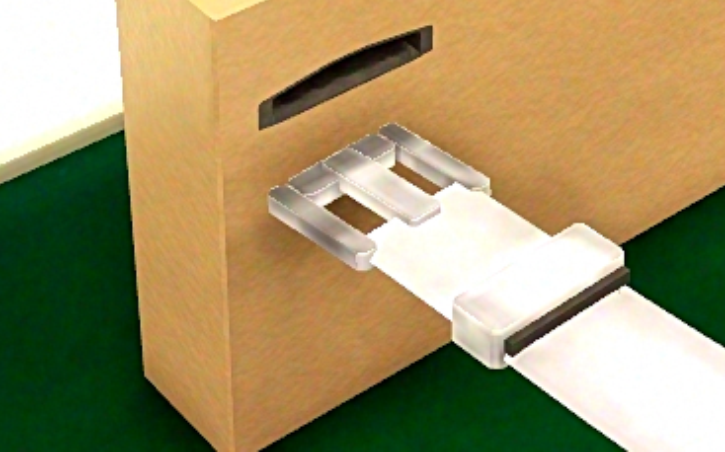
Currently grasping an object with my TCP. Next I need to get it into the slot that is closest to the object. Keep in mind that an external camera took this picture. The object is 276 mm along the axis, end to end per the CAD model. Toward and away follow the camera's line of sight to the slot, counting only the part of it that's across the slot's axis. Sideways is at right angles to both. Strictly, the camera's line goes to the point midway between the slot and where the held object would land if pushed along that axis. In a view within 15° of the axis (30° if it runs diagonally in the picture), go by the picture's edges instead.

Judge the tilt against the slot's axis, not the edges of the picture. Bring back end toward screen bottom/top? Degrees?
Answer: Toward screen bottom, 5°
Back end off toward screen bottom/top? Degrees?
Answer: Toward screen top, 5°
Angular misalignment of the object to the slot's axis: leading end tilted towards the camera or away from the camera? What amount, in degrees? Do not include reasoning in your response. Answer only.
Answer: away, 4°
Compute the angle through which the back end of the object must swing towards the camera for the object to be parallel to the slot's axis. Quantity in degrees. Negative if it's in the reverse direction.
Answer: -4
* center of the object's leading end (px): [328, 159]
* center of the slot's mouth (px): [347, 72]
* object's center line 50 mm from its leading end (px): [622, 360]
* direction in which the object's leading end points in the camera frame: [-0.68, -0.39, 0.62]
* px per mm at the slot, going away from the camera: 5.2
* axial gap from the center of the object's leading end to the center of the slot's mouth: 3.5 mm
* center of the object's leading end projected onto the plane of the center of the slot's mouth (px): [311, 144]
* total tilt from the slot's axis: 6°
